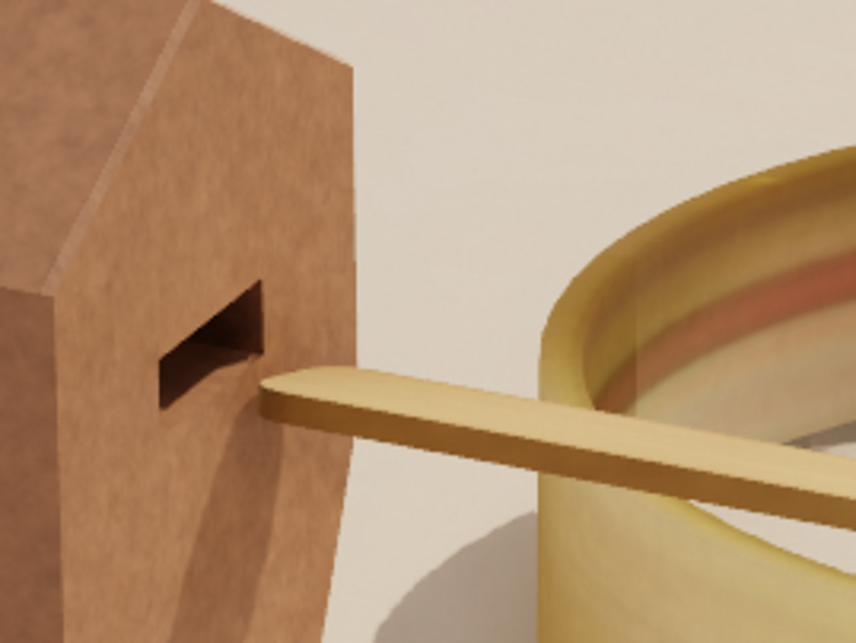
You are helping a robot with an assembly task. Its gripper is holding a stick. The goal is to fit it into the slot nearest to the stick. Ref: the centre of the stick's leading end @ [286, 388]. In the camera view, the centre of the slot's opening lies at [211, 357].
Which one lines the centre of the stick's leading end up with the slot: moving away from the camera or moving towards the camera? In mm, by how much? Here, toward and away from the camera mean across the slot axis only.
Towards, 8.3 mm
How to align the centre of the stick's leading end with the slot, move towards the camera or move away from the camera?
Towards
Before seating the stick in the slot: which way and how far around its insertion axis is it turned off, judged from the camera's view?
clockwise 13°
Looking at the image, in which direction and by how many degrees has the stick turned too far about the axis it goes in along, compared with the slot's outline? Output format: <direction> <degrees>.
clockwise 13
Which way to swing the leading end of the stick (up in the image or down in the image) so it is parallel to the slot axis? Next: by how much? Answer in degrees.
Down, 1 degree
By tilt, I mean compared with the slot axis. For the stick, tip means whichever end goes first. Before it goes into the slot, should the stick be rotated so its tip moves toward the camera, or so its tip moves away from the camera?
It should be rotated so its tip moves toward the camera.
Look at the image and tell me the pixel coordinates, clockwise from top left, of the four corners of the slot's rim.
[158, 360], [262, 277], [263, 354], [160, 438]
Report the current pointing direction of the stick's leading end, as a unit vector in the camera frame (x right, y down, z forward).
[-0.88, -0.16, 0.46]
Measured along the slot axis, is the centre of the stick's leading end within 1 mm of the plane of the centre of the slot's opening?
Yes
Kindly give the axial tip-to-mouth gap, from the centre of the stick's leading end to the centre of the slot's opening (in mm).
0.8 mm
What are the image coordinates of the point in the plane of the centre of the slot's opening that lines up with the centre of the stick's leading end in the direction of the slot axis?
[272, 386]
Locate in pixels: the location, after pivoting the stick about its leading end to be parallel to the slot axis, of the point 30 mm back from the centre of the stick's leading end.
[808, 480]
